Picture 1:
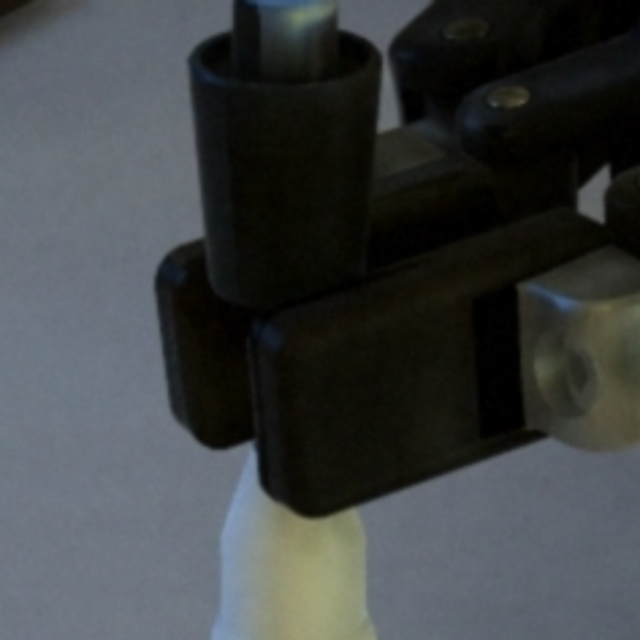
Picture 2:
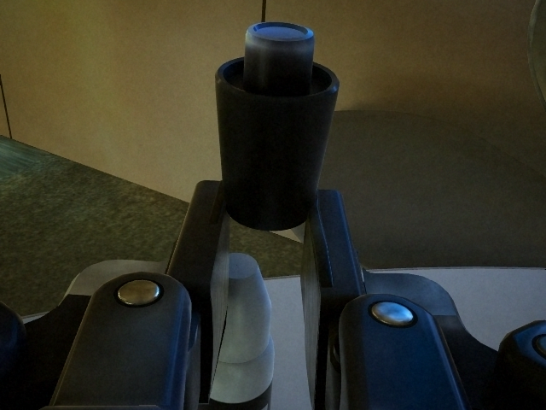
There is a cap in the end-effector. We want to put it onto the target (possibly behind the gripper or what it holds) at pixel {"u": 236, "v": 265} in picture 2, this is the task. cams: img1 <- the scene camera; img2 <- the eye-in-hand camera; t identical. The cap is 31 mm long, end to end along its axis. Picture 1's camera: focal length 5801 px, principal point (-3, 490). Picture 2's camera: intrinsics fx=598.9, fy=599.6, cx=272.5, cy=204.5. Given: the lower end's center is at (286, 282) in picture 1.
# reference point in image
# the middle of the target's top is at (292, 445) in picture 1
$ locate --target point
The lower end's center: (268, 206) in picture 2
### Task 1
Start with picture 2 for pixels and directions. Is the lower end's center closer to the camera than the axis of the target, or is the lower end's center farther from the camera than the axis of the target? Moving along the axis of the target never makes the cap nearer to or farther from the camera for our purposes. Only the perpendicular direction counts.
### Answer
Closer

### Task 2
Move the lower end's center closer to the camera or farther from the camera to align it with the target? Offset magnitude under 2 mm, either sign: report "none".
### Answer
Farther

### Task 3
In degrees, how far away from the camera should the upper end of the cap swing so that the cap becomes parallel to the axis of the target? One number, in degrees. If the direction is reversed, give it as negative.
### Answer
0

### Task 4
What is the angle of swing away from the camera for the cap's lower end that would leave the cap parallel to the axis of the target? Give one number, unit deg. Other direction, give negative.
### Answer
0
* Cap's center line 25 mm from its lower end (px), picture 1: (285, 43)
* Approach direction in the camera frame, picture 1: [0.03, 0.91, 0.40]
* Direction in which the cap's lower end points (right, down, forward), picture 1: [0.03, 0.92, 0.40]
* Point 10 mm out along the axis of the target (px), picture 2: (238, 221)
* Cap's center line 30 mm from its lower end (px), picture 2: (280, 33)
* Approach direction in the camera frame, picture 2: [-0.06, 0.85, 0.53]
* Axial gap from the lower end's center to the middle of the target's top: 15.0 mm
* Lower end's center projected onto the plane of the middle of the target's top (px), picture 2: (263, 274)
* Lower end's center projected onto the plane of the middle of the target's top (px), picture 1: (287, 422)

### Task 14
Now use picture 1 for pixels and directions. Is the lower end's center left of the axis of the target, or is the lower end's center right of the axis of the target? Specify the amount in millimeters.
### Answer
Left, 0.5 mm

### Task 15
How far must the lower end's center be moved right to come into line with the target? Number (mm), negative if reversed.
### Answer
0.5
